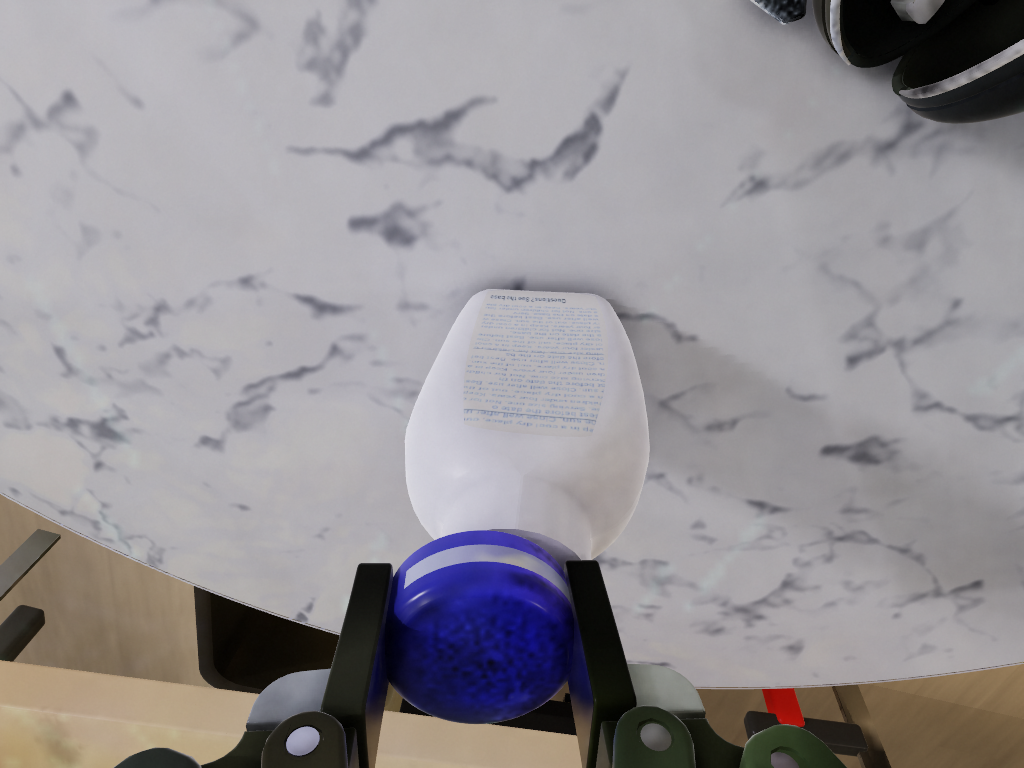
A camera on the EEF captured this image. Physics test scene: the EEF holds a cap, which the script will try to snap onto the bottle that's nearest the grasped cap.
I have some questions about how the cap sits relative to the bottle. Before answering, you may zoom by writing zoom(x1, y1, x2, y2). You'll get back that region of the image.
zoom(240, 348, 660, 768)
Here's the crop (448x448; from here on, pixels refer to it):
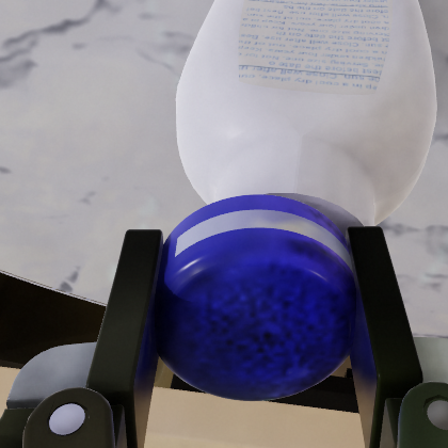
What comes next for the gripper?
Tilt the cap's back end 6° left and 7° farther from the camera, pivoting on its leading end. Shift the cap 6.7 mm right and 0.9 mm closer to the camera. Then push it straight on.
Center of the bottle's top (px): [289, 258]
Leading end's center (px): [255, 272]
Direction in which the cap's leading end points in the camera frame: [-0.05, -0.40, 0.91]
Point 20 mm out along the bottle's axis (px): [281, 342]
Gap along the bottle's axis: 4.0 mm
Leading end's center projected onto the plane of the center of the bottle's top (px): [257, 257]
